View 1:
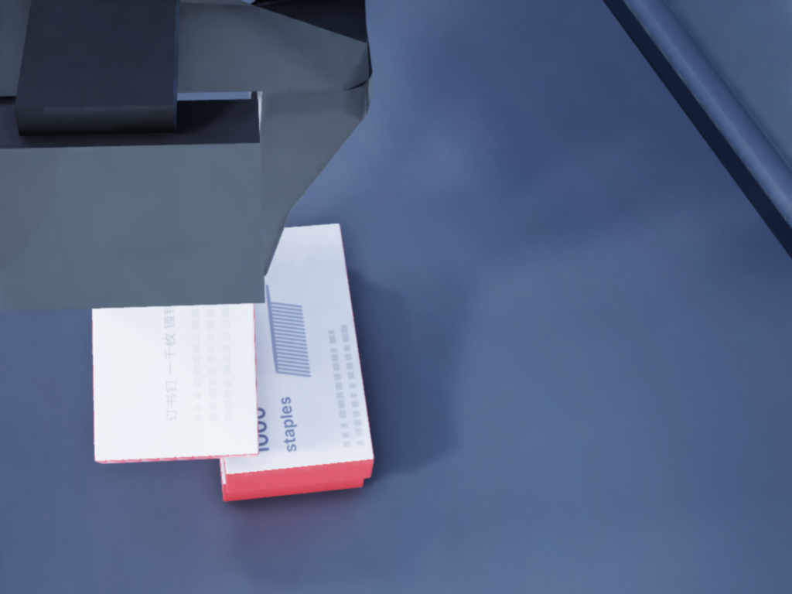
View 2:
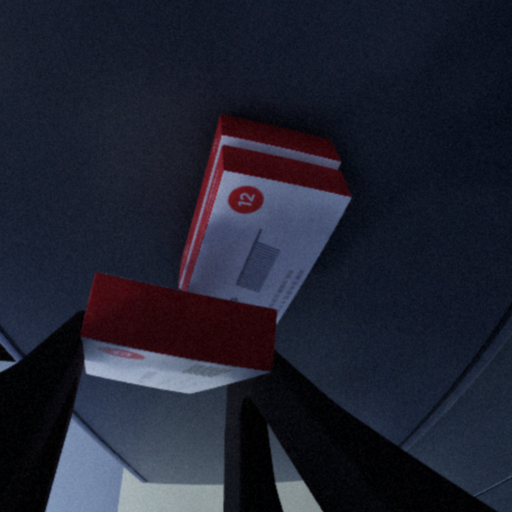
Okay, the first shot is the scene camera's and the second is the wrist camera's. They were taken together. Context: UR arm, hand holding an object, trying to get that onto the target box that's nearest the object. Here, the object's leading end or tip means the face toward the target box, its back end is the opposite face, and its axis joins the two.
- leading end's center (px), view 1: x=176, y=315
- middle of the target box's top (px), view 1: x=285, y=342
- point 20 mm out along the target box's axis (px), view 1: x=286, y=305
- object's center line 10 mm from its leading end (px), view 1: x=174, y=309
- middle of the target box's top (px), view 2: x=253, y=270
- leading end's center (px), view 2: x=161, y=328
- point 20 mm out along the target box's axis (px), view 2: x=257, y=324
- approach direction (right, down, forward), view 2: [0.08, -0.69, 0.72]
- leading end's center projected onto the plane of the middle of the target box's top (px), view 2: x=168, y=261
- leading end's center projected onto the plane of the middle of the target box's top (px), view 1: x=181, y=359

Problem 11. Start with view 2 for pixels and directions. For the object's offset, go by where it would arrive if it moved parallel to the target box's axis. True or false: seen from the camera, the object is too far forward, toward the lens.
True

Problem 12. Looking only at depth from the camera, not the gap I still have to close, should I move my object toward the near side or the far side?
Toward the far side.

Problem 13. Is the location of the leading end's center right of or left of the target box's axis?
left

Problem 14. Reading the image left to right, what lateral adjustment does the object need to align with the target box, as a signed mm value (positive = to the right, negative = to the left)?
+25.9 mm

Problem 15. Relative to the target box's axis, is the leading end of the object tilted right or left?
right

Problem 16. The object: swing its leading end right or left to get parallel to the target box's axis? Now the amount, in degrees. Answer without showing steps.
left, 6 degrees

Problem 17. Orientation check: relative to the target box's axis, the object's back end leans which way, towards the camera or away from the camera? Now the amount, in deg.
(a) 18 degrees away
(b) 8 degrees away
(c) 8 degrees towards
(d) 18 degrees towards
a

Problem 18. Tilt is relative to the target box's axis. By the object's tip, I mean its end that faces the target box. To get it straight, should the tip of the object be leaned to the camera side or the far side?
Lean it 18° to the far side.

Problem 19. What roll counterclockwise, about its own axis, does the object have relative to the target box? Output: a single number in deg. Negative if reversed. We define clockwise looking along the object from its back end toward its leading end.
-4

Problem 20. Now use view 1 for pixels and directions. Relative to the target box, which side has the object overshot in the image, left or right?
Left

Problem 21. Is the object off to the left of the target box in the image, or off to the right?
It's off to the left.
